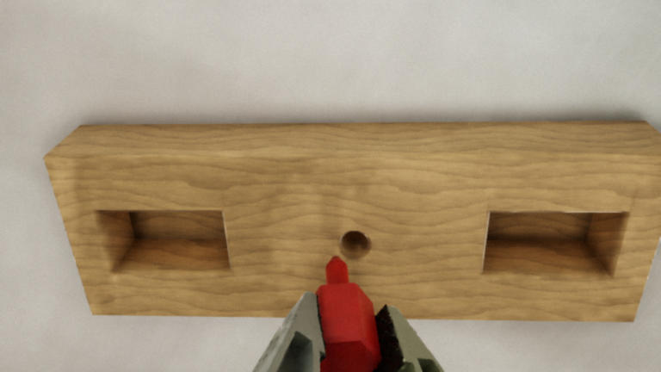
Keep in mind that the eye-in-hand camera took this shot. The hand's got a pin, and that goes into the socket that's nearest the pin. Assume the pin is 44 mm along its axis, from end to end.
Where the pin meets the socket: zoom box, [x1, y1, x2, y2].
[250, 220, 370, 340]
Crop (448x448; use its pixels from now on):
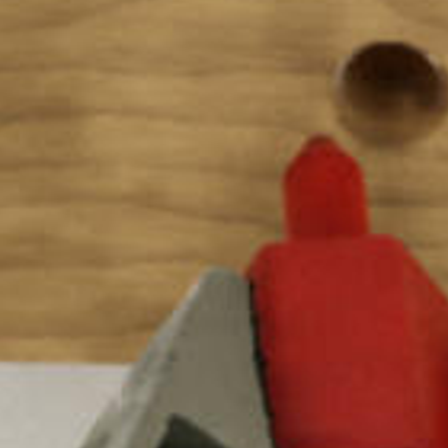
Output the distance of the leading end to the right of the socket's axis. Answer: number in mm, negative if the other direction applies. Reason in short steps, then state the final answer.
Leading end at (320, 148), socket at (390, 94)
Gap along the axis ≈ 3.9 mm
Pushed straight in, it lands at (322, 121)
Its miss has a component of 66.3 px to the left
Scale that way ≈ 11.51 px/mm
Offset = 66.3 / 11.51 = 5.8 mm
So: -5.8
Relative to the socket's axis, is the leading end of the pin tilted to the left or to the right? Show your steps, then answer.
Leading end at (320, 148)
30 mm back along its center line: (340, 391)
If it were straight, that would be at (303, 394)
The difference has a component of 36.8 px to the right
At about 13.74 px/mm, that's 36.8 / 13.74 = 2.7 mm
Its back end leans asin(2.7 / 30) = 5° that way, so its leading end points to the left
So: left
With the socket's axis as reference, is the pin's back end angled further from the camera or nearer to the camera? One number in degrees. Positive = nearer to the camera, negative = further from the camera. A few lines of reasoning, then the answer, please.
If it were straight, the pin would be seen about 37° from end-on
It's seen about 36° from end-on
Its back end leans 37 - 36 = 1° nearer to the camera, so its leading end points further from the camera
So: 1
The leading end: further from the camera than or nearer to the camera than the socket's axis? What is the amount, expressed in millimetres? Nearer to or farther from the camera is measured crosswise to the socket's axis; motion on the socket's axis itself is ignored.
further, 3.2 mm
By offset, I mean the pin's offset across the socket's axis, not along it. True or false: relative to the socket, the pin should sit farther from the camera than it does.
False
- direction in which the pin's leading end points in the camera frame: [-0.04, -0.47, 0.88]
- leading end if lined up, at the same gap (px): (389, 121)
